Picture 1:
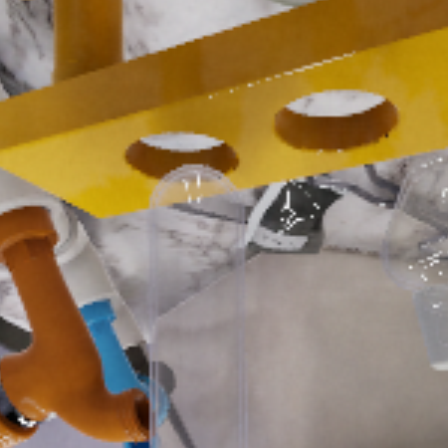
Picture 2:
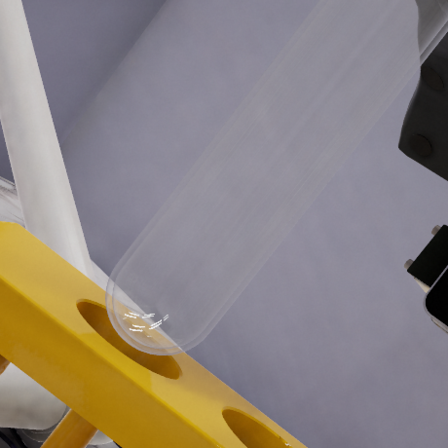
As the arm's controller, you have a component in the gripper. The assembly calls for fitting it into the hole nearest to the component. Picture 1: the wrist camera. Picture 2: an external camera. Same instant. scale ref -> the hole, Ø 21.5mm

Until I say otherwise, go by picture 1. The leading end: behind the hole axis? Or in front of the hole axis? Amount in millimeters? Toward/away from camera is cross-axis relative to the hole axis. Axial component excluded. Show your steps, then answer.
Picture 1: leading end at [195, 169], hole at [182, 160]
Picture 2: leading end at [129, 342], hole at [130, 338]
Let g be the gap along the axis, d the offset away from picture 1's camera, and s the offset to the right in picture 1
s ≈ 2.8 mm
In picture 1 it looks 1.6 mm out along the axis: 0.92 g + 0.4 d = 1.6
In picture 2 it looks -0.7 mm out along the axis: 0.97 g - 0.19 d - 0.14 s = -0.7
Solving: g = 0.3 mm, d = 3.3 mm
Answer: Behind, 3.3 mm
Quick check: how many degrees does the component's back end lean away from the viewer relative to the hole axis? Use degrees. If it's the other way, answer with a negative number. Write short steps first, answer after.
If it were straight, the component would be seen about 67° from end-on
It's seen about 66° from end-on
Its back end leans 67 - 66 = 1° toward the viewer, so its leading end points away from the viewer
Answer: -1
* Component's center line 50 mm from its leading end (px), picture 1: [198, 415]
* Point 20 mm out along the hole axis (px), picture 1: [183, 261]
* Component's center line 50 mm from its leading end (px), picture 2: [311, 109]
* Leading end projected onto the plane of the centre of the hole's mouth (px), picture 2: [128, 344]
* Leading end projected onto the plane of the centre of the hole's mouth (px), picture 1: [195, 167]
